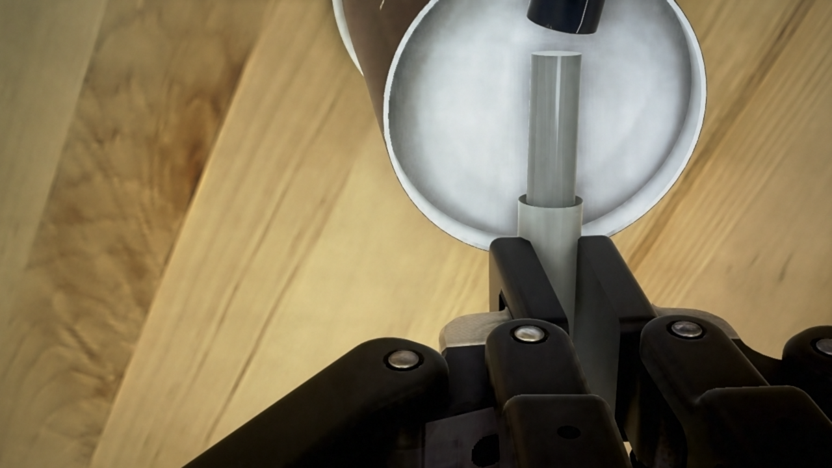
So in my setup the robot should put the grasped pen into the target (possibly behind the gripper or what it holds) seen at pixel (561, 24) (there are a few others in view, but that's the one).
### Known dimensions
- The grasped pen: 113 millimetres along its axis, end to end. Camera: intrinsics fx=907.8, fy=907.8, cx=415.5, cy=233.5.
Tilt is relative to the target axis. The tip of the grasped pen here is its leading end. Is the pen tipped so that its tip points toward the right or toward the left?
Its tip points toward the left.
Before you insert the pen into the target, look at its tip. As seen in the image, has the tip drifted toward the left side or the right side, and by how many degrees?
The left side, 12 degrees
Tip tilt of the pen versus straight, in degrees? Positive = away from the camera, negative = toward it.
+8°
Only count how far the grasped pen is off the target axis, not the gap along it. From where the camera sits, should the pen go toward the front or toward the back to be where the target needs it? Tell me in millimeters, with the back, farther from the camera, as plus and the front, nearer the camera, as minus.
-1.9 mm
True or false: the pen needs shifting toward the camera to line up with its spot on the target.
True
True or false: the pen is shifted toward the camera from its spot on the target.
False
